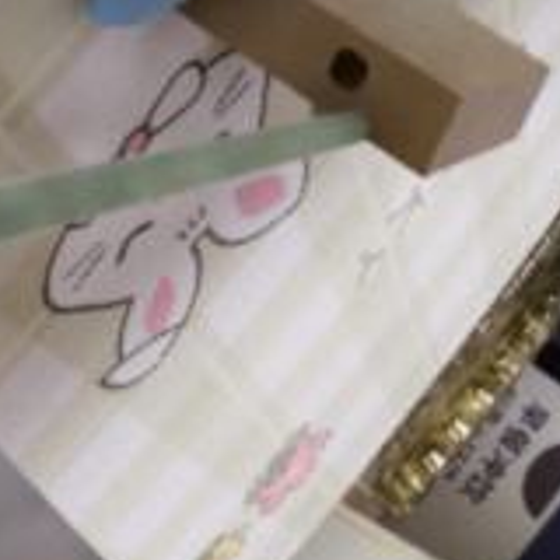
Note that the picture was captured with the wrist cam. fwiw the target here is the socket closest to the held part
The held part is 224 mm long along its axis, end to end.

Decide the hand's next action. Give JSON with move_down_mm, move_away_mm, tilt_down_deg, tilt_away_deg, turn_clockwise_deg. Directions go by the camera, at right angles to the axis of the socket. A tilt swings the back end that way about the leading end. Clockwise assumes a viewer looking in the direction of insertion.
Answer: {"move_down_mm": -9.1, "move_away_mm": 0.1, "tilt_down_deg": 2, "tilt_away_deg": -3, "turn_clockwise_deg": 0}
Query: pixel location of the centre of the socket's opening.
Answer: [348, 69]
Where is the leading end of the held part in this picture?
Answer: [357, 126]
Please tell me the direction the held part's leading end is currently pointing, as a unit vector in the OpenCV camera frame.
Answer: [0.70, -0.12, 0.71]
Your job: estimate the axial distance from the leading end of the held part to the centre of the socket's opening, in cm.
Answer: 0.23 cm
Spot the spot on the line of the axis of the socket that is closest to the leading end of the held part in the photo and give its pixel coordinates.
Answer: [341, 71]
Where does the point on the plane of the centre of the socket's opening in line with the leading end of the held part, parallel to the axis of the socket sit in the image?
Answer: [364, 124]
